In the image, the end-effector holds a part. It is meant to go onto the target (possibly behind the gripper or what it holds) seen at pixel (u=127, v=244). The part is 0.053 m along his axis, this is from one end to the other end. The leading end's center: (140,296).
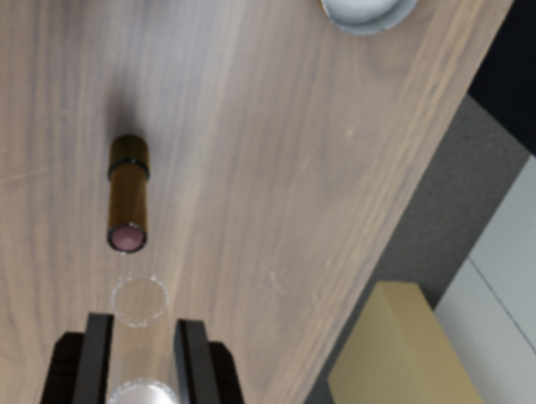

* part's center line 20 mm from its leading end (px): (141,331)
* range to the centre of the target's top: 19.9 cm
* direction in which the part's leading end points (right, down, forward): [-0.09, -0.28, 0.96]
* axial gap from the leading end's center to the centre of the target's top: 26.8 mm
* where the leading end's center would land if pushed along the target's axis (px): (139,239)
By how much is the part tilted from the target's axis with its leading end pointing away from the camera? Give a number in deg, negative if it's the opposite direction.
19
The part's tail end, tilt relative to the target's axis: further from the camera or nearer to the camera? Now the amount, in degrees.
nearer, 19 deg
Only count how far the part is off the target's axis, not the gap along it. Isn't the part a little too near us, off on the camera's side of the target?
Yes
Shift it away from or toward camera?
Away
